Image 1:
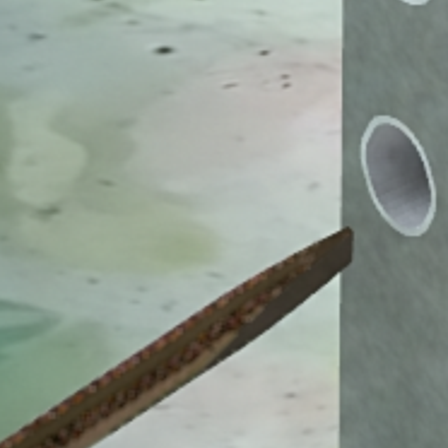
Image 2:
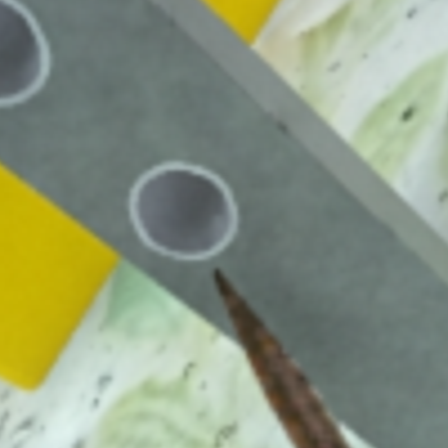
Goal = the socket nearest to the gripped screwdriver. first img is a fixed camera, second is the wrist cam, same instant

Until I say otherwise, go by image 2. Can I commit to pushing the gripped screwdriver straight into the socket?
No. Tilt the gripped screwdriver's rear end 5° to the left and 11° toward the viewer, pivoting on its leading end. Move the gripped screwdriver 8.2 mm toward the viewer. Then push it straight in.
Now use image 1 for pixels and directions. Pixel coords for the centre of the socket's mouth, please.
(398, 176)
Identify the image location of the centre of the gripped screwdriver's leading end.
(350, 243)
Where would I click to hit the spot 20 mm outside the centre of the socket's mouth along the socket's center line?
(233, 247)
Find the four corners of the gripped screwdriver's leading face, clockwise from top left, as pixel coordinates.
(347, 224), (354, 231), (353, 263), (346, 256)
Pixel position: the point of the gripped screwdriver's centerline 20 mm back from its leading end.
(188, 350)
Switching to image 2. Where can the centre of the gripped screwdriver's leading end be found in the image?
(225, 284)
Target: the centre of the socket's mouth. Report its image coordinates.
(184, 212)
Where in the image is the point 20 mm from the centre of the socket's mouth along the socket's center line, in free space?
(219, 295)
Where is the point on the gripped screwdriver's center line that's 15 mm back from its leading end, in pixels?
(272, 363)
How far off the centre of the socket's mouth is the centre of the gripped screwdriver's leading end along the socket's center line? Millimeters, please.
3.6 mm
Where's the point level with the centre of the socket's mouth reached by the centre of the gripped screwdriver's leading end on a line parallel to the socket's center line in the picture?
(219, 270)
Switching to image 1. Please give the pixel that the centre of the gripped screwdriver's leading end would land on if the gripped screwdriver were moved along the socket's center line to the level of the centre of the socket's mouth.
(379, 231)
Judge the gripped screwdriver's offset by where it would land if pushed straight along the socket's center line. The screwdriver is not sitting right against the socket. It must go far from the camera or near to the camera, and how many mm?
Near to the camera, by 7.2 mm.
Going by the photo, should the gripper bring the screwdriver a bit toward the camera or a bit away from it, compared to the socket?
A bit toward the camera, 7.2 mm.
